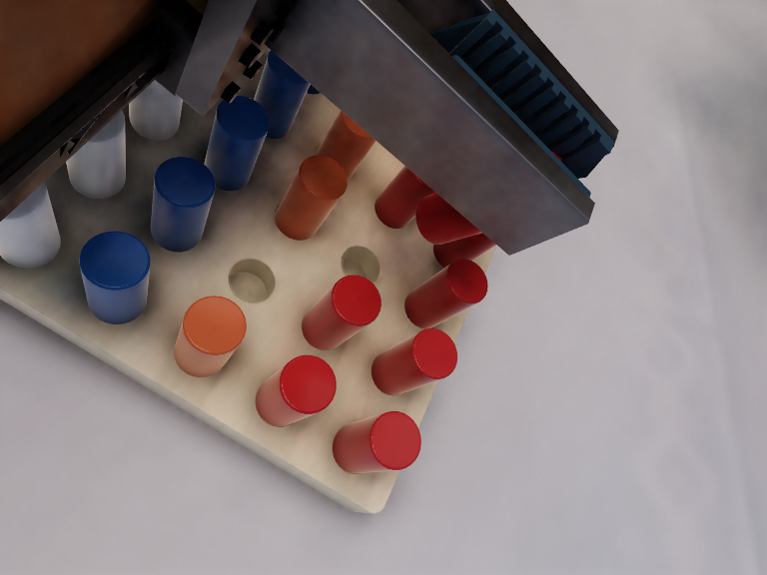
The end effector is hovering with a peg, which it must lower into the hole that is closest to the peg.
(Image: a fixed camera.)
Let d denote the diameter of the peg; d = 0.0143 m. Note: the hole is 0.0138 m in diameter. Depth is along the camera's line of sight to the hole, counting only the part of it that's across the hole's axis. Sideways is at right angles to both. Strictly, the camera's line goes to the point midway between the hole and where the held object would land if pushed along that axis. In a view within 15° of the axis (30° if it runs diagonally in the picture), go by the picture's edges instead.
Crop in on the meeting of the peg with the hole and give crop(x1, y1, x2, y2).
crop(320, 170, 500, 350)
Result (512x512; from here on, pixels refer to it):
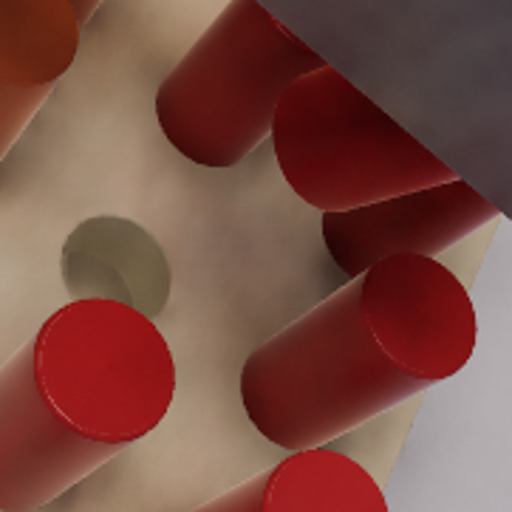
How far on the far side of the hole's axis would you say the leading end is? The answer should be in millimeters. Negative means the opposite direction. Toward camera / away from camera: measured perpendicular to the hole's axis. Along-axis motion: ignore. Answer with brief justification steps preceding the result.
Leading end at (320, 144), hole at (118, 269)
Gap along the axis ≈ 34.4 mm
Pushed straight in, it lands at (183, 267)
Its miss has a component of 49.6 px to the far side
Scale that way ≈ 7.05 px/mm
Offset = 49.6 / 7.05 = 7.0 mm
Answer: 7.0
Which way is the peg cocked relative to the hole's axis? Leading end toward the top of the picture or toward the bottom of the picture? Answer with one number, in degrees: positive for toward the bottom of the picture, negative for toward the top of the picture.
-17
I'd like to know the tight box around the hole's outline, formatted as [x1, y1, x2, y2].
[62, 215, 171, 325]
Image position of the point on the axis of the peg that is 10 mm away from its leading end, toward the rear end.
(393, 120)
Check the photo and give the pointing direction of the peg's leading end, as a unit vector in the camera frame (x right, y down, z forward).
[-0.64, 0.14, 0.76]
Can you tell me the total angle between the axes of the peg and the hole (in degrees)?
18
